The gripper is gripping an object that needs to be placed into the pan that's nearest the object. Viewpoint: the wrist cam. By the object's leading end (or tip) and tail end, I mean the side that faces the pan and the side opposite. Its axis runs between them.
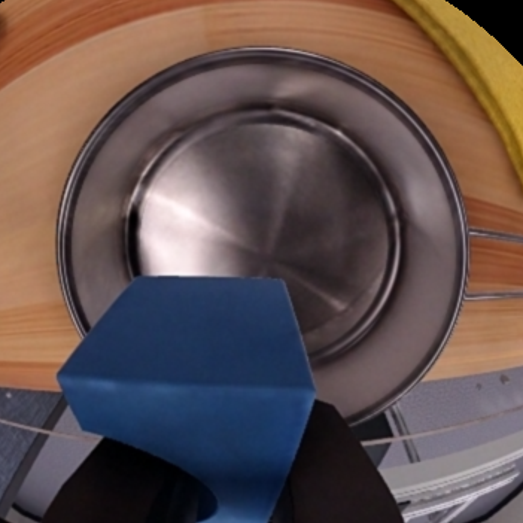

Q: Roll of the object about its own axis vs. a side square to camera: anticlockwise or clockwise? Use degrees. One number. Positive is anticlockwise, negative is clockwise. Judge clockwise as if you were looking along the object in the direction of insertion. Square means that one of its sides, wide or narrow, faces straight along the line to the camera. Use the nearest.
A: 8
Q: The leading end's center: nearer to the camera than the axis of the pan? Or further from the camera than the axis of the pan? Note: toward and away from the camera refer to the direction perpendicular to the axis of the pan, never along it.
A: further
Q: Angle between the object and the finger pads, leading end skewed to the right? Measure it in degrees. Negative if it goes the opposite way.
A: 0
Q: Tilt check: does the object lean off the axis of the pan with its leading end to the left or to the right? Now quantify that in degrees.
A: left, 1°
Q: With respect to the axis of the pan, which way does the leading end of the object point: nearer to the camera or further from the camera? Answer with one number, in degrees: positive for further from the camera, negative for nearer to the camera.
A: -1
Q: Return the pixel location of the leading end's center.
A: (211, 390)
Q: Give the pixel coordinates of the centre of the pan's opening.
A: (271, 293)
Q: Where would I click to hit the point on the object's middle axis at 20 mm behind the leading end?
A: (201, 458)
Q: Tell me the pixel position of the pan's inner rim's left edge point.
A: (66, 282)
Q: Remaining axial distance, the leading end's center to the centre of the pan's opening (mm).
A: 1.8 mm
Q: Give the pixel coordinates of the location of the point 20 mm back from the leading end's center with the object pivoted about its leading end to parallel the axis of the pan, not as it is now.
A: (199, 457)
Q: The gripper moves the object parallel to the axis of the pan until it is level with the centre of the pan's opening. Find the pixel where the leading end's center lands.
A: (212, 385)
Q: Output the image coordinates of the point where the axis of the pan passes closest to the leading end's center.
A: (271, 297)
